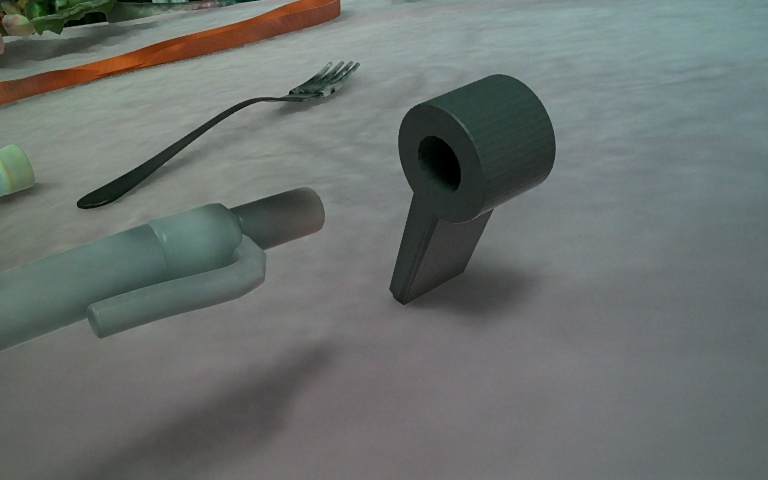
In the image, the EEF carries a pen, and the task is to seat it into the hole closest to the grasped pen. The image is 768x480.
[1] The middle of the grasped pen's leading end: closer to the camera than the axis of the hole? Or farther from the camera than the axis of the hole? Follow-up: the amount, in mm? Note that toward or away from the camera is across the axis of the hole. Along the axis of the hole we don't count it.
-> Farther, 4.5 mm

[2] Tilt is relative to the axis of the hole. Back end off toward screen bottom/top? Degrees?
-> Toward screen top, 4.1°

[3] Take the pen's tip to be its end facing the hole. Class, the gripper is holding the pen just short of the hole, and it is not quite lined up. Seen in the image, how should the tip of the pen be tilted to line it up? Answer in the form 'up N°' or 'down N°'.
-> up 4.1°

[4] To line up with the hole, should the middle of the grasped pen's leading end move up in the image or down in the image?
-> Down

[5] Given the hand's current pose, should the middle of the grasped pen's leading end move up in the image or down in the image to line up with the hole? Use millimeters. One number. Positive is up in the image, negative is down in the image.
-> -2.8

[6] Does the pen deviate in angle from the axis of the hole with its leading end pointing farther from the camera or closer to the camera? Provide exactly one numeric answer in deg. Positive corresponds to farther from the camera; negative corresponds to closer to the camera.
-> +2.3
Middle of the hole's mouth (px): x=438, y=165
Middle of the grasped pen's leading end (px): x=314, y=207
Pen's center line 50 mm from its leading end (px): x=98, y=283
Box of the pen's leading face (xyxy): [301, 184, 328, 230]
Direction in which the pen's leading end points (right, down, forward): [0.77, -0.31, 0.56]
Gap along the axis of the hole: 32.6 mm
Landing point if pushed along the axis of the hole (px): x=424, y=158
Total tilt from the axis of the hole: 4.7 deg
